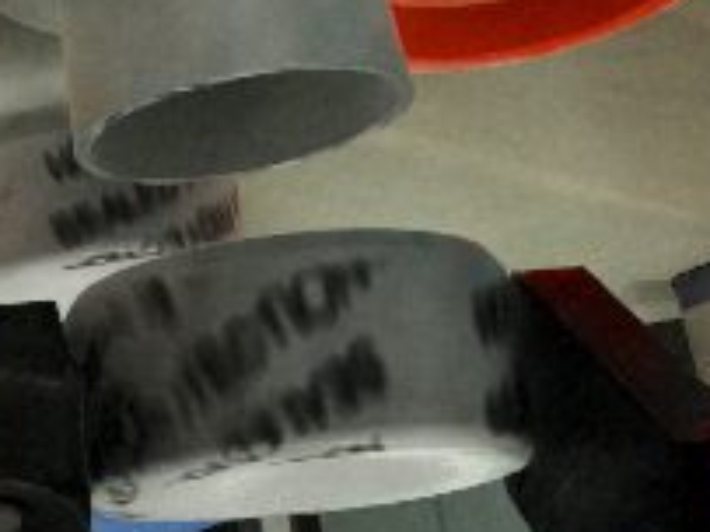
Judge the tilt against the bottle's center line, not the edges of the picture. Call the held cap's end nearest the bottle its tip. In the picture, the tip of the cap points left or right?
right
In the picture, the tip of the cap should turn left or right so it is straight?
left
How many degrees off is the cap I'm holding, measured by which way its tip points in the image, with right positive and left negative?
3.8°
